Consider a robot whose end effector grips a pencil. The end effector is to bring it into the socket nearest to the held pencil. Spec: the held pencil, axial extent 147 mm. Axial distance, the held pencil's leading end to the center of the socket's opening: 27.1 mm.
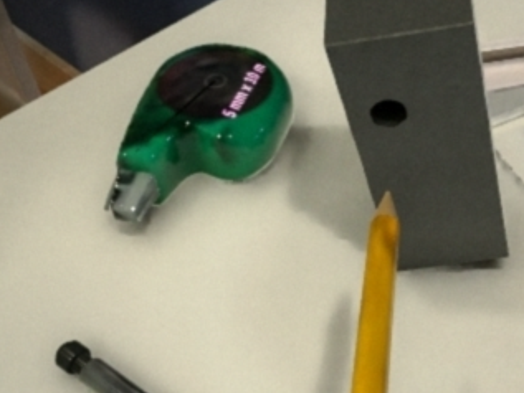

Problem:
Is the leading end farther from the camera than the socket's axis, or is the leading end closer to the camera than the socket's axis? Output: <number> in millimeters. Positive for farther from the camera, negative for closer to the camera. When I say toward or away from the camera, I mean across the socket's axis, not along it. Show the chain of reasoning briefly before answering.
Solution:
Leading end at (388, 192), socket at (388, 113)
Gap along the axis ≈ 27.1 mm
Pushed straight in, it lands at (386, 118)
Its miss has a component of 5.0 px farther from the camera
Scale that way ≈ 2.71 px/mm
Offset = 5.0 / 2.71 = 1.8 mm
Answer: 1.8
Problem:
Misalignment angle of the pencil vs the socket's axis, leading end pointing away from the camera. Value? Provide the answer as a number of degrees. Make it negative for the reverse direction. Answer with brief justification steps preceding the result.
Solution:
If it were straight, the pencil would be seen about 48° from end-on
It's seen about 36° from end-on
Its tail end leans 48 - 36 = 12° closer to the camera, so its leading end points farther from the camera
Answer: 12
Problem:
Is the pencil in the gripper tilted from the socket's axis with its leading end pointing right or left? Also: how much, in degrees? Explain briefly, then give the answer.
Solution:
Leading end at (388, 192)
50 mm back along its center line: (375, 329)
If it were straight, that would be at (391, 360)
The difference has a component of 15.0 px left
At about 4.65 px/mm, that's 15.0 / 4.65 = 3.2 mm
Its tail end leans asin(3.2 / 50) = 4° that way, so its leading end points right
Answer: Right, 4 degrees
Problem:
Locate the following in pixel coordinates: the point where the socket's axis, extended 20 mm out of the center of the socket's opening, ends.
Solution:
(389, 166)
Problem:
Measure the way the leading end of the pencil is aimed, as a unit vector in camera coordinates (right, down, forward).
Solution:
[0.01, -0.62, 0.79]
